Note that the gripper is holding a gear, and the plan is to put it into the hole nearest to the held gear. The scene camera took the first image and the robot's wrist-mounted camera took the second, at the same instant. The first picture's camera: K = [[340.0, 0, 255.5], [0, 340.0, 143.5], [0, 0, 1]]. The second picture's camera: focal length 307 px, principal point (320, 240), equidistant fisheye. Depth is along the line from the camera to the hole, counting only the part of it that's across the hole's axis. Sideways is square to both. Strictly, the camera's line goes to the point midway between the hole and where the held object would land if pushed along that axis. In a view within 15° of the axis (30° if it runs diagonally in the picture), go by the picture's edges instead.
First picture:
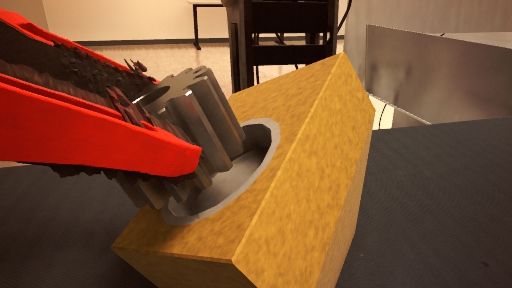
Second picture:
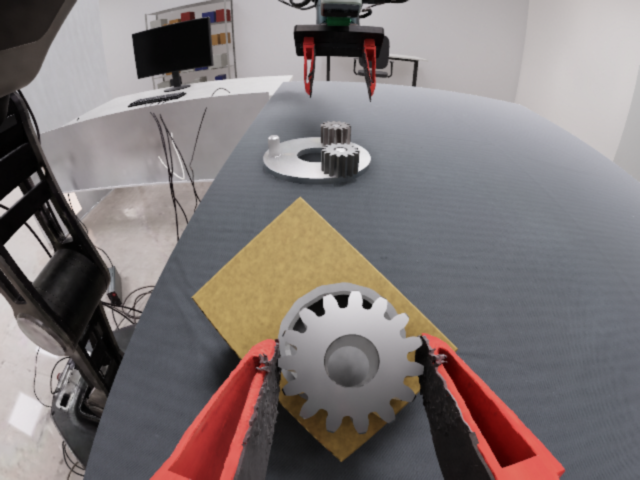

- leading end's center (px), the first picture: (189, 164)
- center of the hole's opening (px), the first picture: (218, 165)
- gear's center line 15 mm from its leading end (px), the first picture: (165, 127)
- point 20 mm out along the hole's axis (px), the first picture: (181, 123)
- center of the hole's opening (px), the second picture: (341, 347)
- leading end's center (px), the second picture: (348, 366)
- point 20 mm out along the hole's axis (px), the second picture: (341, 349)
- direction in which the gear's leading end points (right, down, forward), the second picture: [0.05, 0.45, 0.89]
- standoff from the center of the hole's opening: 0.8 cm
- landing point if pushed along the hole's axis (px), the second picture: (347, 364)
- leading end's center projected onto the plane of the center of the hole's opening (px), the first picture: (203, 180)

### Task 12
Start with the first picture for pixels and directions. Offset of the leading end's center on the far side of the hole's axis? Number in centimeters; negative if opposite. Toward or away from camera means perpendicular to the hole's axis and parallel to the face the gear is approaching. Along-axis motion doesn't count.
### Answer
-0.1

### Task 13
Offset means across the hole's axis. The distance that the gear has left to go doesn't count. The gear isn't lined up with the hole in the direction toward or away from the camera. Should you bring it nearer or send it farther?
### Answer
Farther

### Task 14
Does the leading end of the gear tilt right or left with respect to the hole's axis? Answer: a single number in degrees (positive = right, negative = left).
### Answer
-9

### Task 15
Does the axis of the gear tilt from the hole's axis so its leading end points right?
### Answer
no

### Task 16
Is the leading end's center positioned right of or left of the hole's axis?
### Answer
left

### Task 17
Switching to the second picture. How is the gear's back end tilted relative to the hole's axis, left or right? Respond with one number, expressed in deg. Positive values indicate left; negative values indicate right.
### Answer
-1
